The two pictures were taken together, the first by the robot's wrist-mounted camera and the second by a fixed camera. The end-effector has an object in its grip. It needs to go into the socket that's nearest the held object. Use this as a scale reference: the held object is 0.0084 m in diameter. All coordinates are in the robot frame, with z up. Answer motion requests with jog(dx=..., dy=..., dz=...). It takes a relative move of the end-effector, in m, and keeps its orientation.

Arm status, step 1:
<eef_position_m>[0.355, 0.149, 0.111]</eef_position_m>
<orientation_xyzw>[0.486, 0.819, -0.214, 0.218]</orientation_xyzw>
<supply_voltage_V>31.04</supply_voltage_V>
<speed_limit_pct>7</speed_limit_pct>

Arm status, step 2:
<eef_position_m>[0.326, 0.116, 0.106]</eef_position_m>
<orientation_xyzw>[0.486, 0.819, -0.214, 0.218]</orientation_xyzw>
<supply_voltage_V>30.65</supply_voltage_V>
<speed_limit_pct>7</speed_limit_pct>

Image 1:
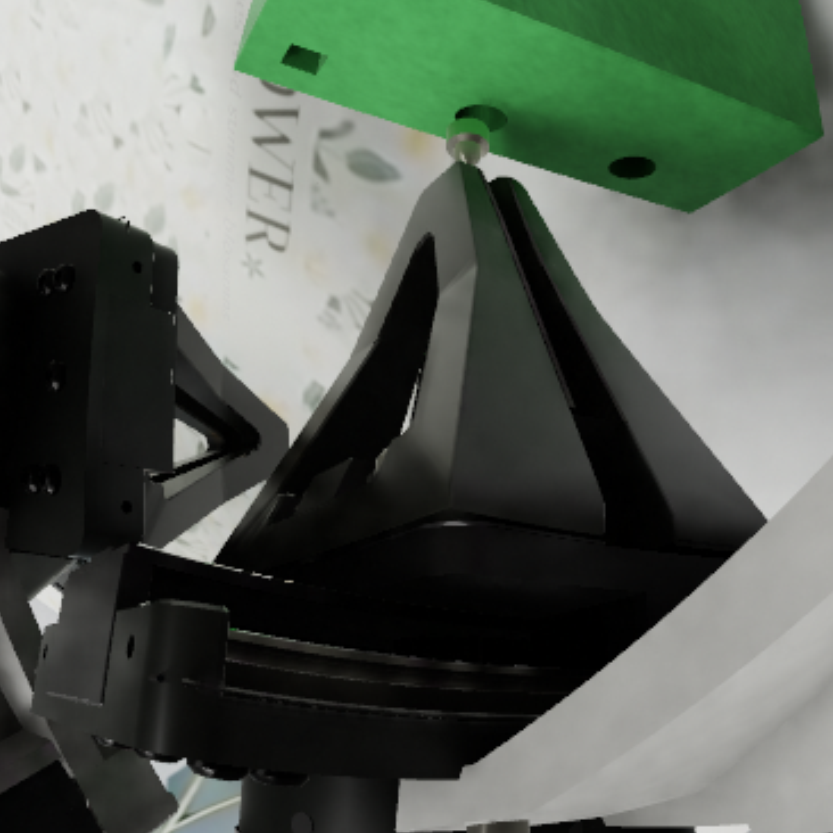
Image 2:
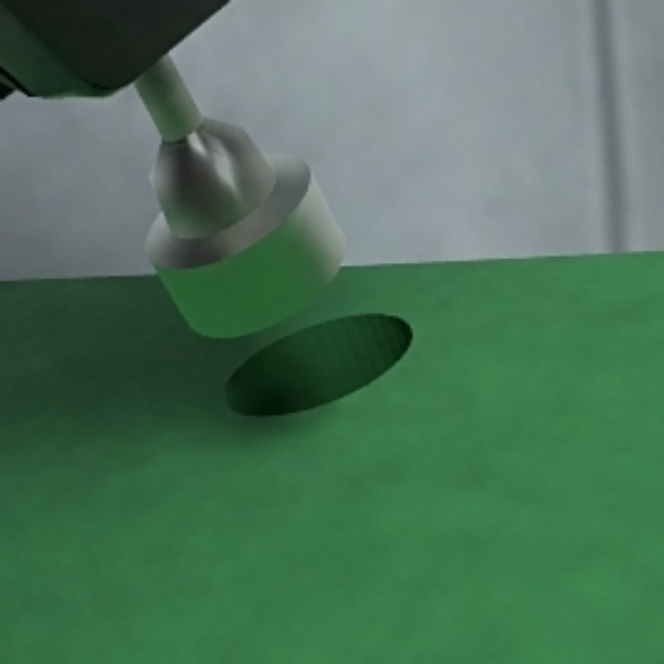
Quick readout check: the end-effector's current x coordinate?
0.326 m
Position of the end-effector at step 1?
[0.355, 0.149, 0.111]
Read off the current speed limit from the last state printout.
7%
